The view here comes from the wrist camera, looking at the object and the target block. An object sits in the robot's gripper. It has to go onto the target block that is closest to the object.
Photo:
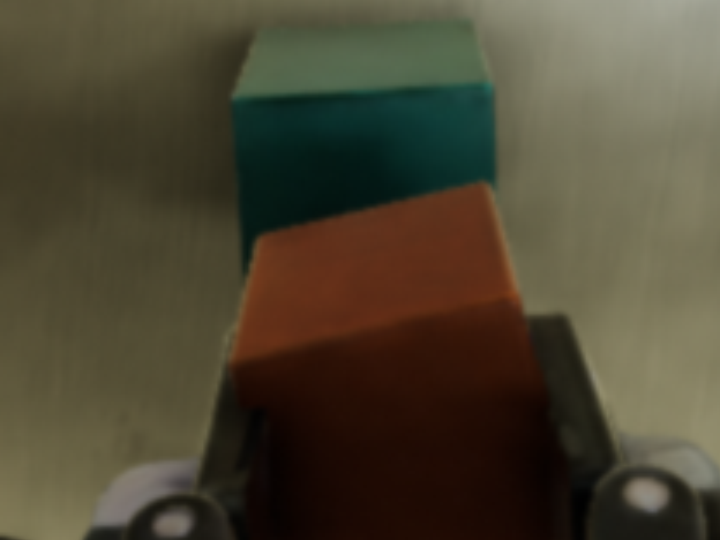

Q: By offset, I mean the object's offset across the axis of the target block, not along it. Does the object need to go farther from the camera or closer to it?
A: Closer to the camera, by 2.9 mm.
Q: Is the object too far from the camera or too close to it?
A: Too far from the camera, by 2.9 mm.
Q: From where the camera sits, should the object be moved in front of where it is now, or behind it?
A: in front
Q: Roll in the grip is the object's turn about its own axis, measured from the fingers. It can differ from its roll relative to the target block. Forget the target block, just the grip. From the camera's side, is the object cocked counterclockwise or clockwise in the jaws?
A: counterclockwise
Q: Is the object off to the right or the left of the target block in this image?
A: The right
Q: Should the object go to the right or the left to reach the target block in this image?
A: The left
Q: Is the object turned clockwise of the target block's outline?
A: No.
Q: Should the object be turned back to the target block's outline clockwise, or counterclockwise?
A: clockwise
